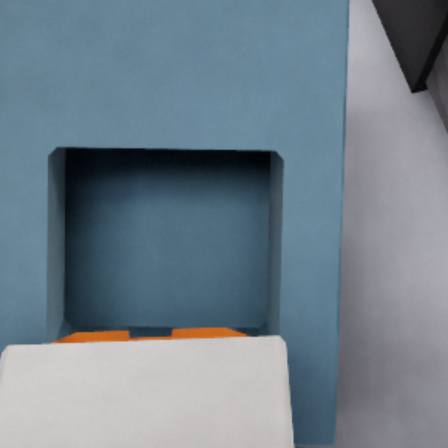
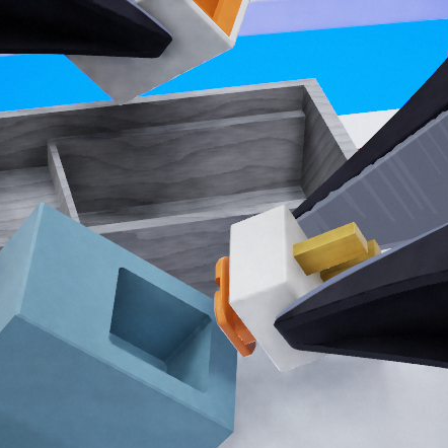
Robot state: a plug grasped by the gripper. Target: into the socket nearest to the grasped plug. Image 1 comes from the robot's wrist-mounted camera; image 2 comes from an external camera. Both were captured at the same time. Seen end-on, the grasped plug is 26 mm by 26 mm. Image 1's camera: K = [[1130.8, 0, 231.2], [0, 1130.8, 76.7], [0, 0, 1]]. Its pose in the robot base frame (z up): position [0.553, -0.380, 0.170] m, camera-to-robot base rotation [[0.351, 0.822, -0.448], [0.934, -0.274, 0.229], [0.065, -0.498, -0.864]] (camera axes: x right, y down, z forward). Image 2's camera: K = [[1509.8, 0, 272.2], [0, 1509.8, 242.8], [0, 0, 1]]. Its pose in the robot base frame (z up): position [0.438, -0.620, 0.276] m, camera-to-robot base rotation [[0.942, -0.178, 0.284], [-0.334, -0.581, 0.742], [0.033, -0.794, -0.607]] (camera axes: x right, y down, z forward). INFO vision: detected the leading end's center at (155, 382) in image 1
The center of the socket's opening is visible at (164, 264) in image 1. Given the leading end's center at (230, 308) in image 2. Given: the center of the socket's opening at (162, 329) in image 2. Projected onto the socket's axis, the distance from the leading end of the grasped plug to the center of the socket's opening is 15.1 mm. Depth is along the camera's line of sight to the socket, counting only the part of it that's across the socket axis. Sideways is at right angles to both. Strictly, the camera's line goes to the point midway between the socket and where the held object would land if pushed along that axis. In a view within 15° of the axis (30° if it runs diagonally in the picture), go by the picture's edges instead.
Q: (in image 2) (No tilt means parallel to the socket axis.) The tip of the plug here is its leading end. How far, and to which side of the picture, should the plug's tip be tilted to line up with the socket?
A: 24° to the right

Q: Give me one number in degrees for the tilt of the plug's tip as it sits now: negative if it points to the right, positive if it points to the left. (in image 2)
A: +24°

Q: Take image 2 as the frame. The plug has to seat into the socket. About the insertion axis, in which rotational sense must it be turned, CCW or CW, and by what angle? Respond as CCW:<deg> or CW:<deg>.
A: CW:4

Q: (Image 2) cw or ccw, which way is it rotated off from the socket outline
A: ccw

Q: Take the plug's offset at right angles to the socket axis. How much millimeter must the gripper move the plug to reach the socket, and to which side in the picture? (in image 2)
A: 7.9 mm to the left

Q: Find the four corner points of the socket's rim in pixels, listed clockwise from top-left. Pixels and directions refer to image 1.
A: (48, 146), (284, 150), (277, 379), (45, 377)

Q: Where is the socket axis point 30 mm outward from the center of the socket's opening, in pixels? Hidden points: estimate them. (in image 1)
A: (158, 350)

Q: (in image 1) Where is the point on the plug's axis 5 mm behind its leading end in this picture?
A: (153, 420)

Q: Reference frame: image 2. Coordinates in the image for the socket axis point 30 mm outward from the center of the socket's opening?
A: (238, 249)

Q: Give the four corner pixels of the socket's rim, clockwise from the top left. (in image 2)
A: (119, 265), (212, 317), (206, 395), (108, 341)

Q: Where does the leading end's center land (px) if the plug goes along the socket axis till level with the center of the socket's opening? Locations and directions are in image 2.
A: (192, 346)

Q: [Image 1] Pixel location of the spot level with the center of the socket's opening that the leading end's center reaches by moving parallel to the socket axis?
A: (159, 336)

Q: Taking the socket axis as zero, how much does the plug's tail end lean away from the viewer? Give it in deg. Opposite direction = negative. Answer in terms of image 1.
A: 26

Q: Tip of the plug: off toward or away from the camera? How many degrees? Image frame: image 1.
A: Toward, 26°
